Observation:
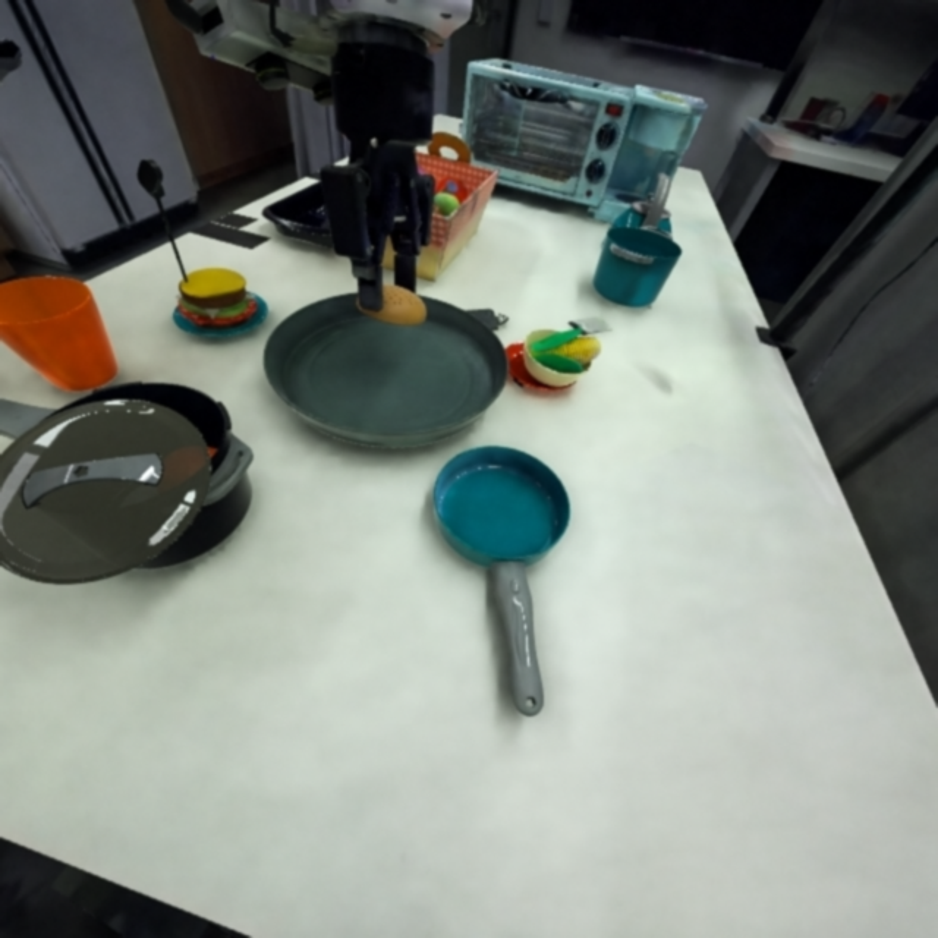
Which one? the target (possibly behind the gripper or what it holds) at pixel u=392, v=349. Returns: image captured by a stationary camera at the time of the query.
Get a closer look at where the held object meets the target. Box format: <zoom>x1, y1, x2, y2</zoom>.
<zoom>170, 120, 590, 540</zoom>
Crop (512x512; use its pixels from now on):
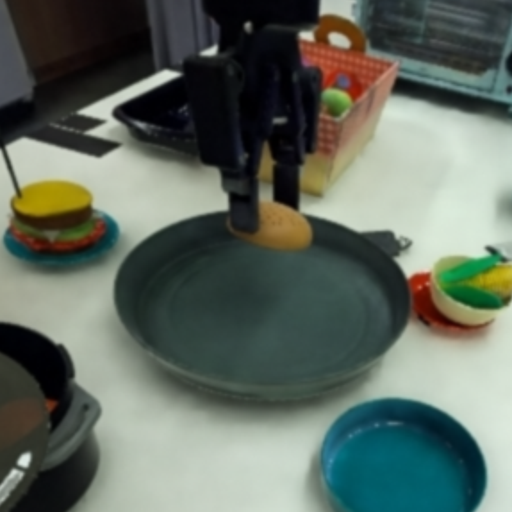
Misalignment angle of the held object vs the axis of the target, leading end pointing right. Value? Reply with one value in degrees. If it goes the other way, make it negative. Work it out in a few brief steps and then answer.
Leading end at (269, 233)
20 mm back along its center line: (273, 208)
If it were straight, that would be at (269, 209)
The difference has a component of 4.7 px right
At about 1.31 px/mm, that's 4.7 / 1.31 = 3.6 mm
Its top leans asin(3.6 / 20) = 10° that way, so its leading end points left
Answer: -10
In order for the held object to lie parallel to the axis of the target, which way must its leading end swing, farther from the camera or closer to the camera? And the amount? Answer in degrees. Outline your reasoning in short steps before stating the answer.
If it were straight, the held object would be seen about 61° from end-on
It's seen about 72° from end-on
Its top leans 72 - 61 = 11° farther from the camera, so its leading end points closer to the camera
Answer: farther, 11°
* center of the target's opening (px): (270, 280)
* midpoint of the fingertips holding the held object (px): (266, 228)
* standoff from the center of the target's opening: 41.6 mm
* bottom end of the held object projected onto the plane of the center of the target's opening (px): (270, 278)
